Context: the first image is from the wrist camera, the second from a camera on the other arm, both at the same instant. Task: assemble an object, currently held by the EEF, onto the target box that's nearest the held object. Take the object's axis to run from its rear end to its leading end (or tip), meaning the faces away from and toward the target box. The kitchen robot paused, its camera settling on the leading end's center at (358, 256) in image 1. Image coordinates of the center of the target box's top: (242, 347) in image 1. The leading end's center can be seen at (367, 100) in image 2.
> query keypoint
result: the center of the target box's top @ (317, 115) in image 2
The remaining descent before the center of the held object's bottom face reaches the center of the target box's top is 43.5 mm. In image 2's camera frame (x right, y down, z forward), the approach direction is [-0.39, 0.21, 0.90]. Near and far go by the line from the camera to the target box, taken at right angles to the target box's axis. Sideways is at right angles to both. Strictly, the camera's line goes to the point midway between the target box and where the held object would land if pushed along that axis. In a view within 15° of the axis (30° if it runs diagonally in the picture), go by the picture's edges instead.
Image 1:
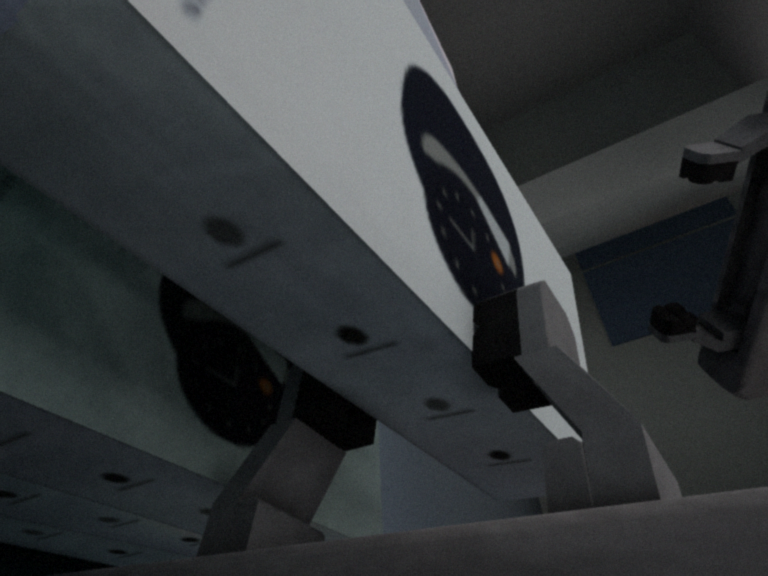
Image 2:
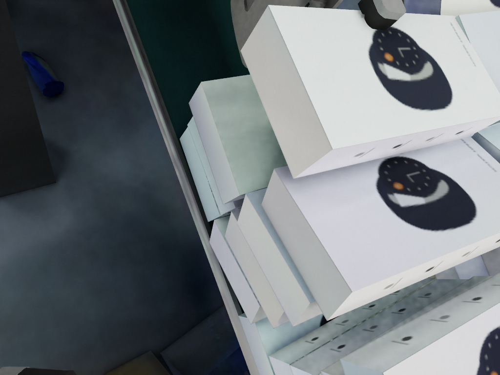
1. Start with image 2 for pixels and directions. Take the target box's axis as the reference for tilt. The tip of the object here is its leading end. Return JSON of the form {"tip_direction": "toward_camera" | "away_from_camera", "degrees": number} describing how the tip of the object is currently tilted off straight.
{"tip_direction": "toward_camera", "degrees": 8}
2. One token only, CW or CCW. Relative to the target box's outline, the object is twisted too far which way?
CW
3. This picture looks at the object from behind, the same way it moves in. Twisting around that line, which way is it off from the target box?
Clockwise.
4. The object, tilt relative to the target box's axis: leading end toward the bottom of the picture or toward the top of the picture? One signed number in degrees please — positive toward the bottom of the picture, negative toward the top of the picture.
+6
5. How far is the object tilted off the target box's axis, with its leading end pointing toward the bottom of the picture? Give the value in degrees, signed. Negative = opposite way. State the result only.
+6
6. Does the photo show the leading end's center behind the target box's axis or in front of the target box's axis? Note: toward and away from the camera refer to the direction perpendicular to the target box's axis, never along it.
Behind
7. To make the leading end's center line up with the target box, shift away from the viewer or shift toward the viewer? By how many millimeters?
Toward, 4.2 mm
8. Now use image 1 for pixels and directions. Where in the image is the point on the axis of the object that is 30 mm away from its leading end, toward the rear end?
(459, 215)
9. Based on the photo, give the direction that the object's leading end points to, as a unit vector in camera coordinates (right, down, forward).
[-0.82, 0.29, 0.49]
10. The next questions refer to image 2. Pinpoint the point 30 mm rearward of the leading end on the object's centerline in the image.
(402, 71)
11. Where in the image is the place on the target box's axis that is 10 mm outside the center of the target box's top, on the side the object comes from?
(325, 110)
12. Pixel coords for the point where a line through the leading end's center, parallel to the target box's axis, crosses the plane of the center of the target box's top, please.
(328, 124)
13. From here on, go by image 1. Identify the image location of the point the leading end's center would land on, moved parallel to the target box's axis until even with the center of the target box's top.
(230, 312)
